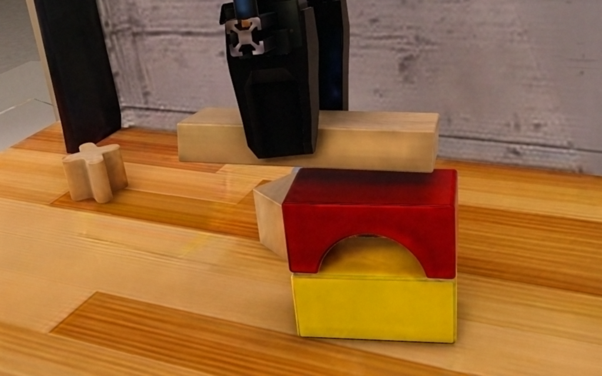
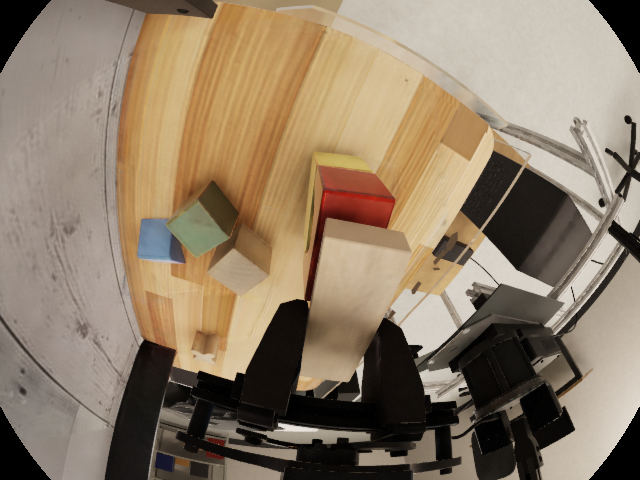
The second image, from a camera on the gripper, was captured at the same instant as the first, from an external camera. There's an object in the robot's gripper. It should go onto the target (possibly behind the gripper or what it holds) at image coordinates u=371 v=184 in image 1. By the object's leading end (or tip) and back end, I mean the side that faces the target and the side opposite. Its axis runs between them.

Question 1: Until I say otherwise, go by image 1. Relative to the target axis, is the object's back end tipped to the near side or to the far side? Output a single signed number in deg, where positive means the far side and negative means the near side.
9

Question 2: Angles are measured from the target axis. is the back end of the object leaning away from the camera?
yes

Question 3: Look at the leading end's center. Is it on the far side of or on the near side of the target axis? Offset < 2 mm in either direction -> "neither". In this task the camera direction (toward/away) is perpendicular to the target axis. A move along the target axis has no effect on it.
Far side

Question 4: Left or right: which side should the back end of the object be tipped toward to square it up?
Left

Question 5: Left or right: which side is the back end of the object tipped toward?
Right

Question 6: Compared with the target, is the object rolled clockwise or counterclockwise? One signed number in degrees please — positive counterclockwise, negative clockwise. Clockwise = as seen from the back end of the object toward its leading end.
0
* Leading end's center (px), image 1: (309, 156)
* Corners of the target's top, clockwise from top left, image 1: (298, 166), (458, 167), (455, 206), (280, 202)
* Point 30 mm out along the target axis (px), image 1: (366, 107)
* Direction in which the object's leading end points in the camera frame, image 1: [0.02, 0.95, 0.30]
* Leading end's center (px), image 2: (341, 309)
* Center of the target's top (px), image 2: (345, 257)
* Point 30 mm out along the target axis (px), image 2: (359, 311)
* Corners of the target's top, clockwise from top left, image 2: (323, 189), (398, 199), (360, 304), (303, 302)
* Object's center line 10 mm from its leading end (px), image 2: (340, 326)
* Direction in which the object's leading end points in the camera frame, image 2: [0.09, -0.51, 0.85]
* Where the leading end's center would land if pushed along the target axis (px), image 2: (337, 291)
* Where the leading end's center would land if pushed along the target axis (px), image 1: (312, 185)

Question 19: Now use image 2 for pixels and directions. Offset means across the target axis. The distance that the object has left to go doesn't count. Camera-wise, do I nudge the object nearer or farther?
nearer

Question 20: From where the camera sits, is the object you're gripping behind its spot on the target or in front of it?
Behind
